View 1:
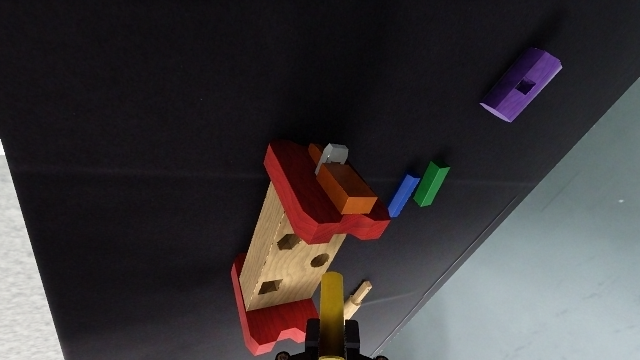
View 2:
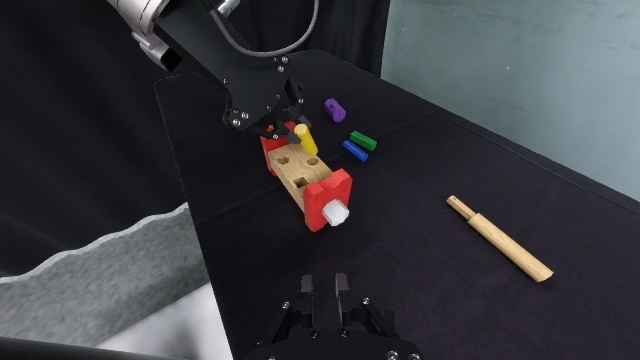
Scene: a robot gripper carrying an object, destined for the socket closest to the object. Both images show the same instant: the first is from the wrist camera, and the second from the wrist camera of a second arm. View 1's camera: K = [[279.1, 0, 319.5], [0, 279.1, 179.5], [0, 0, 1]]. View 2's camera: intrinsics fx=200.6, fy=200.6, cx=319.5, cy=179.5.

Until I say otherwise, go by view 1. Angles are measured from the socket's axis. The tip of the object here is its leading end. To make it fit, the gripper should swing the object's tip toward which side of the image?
Left
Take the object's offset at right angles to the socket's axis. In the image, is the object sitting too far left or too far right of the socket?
Right
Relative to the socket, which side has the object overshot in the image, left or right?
Right
